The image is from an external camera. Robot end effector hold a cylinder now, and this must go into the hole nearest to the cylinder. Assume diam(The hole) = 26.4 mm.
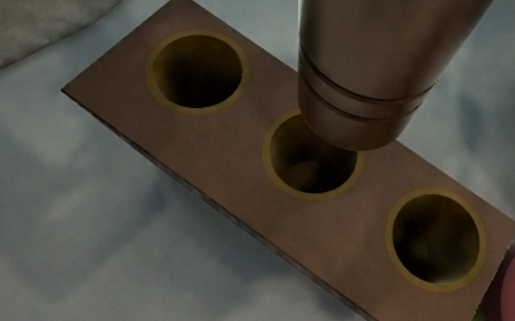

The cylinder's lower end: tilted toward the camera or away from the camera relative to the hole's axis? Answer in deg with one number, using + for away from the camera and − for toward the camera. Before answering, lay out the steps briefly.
Lower end at (354, 101)
10 mm back along its center line: (365, 67)
If it were straight, that would be at (363, 68)
The difference has a component of 0.8 px away from the camera
At about 4.37 px/mm, that's 0.8 / 4.37 = 0.2 mm
Its top leans asin(0.2 / 10) = 1° that way, so its lower end points toward the camera
Answer: -1
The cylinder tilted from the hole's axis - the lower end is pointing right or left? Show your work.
Lower end at (354, 101)
10 mm back along its center line: (365, 67)
If it were straight, that would be at (363, 68)
The difference has a component of 1.6 px right
At about 5.23 px/mm, that's 1.6 / 5.23 = 0.3 mm
Its top leans asin(0.3 / 10) = 2° that way, so its lower end points left
Answer: Left
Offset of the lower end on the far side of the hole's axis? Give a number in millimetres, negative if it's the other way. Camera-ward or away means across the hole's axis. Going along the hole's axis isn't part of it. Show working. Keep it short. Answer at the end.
Lower end at (354, 101), hole at (314, 151)
Gap along the axis ≈ 21.7 mm
Pushed straight in, it lands at (341, 147)
Its miss has a component of 9.0 px away from the camera
Scale that way ≈ 3.03 px/mm
Offset = 9.0 / 3.03 = 3.0 mm
Answer: 3.0
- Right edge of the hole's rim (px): (357, 159)
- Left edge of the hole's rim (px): (270, 143)
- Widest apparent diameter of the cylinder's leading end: 113 px
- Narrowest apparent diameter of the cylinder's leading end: 96 px
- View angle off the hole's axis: 27°
